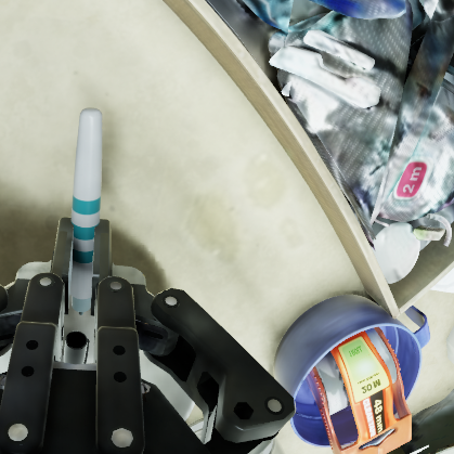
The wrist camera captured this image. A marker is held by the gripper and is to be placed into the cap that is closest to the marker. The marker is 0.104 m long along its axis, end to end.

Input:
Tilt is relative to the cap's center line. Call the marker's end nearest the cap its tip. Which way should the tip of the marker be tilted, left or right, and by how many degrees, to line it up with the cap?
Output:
Left, 4 degrees

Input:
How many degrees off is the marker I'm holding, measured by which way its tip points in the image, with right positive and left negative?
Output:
4°

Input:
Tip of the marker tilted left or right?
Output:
Right

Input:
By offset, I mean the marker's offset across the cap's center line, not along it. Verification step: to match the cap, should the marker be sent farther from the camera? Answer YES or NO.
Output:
YES

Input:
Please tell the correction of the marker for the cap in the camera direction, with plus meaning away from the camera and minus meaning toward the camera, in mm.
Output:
+3.0 mm

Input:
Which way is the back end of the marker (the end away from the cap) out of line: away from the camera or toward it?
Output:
Away from the camera
